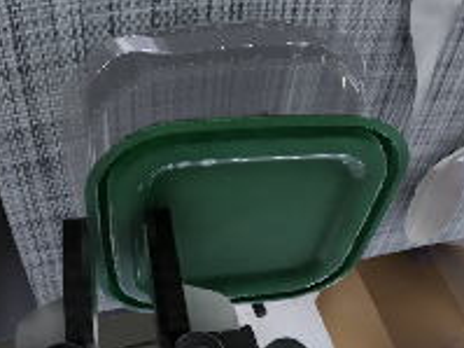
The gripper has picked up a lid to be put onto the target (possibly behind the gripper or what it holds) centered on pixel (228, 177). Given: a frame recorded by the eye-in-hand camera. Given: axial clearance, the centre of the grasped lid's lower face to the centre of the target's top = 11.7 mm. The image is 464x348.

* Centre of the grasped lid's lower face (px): (241, 220)
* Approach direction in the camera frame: [-0.25, -0.79, 0.57]
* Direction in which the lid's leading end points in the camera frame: [-0.13, -0.83, 0.55]
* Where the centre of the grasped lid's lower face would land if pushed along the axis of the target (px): (229, 192)
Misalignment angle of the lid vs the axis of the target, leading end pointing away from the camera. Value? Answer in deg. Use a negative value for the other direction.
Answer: 0
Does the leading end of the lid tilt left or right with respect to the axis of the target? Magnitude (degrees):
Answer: Right, 7°
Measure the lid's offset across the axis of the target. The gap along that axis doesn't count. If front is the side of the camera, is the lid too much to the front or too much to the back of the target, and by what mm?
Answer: Too much to the back, 6.7 mm.
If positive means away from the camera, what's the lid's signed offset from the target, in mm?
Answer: +6.7 mm
